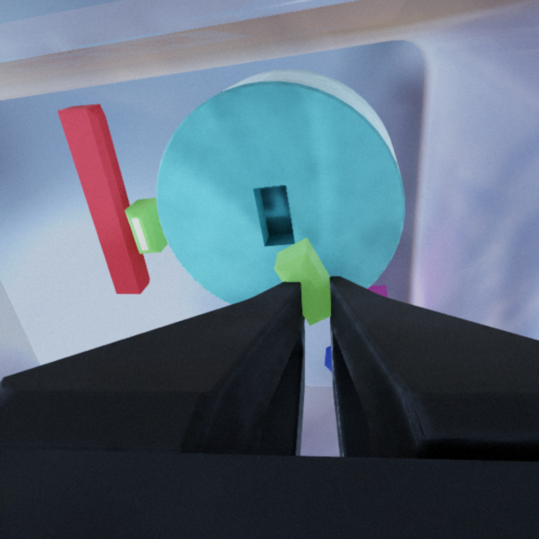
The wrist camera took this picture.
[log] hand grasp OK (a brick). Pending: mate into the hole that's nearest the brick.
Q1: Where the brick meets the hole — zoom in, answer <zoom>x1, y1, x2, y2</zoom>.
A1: <zoom>190, 110, 390, 310</zoom>
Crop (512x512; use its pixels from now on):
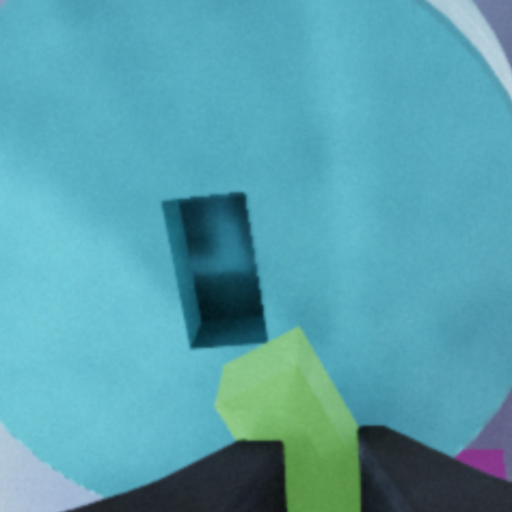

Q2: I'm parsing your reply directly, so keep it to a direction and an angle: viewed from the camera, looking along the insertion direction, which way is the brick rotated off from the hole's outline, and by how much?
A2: counterclockwise 21.9°

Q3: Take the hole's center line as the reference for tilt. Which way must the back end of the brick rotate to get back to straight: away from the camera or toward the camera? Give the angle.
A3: Away from the camera, 7.3°

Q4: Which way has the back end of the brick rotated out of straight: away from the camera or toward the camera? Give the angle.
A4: Toward the camera, 7.3°

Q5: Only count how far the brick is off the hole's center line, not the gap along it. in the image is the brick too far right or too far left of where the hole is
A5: too far right

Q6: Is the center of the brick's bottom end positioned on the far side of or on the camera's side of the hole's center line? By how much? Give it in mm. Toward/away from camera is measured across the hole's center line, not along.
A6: Far side, 5 mm

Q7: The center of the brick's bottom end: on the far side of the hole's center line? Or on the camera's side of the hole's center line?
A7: Far side
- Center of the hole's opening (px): [216, 273]
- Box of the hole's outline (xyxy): [160, 191, 268, 349]
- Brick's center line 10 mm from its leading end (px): [301, 464]
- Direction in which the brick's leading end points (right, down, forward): [0.10, -0.40, 0.91]
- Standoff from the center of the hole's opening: 15 mm
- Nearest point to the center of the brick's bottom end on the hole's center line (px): [189, 337]
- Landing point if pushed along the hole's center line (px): [317, 345]
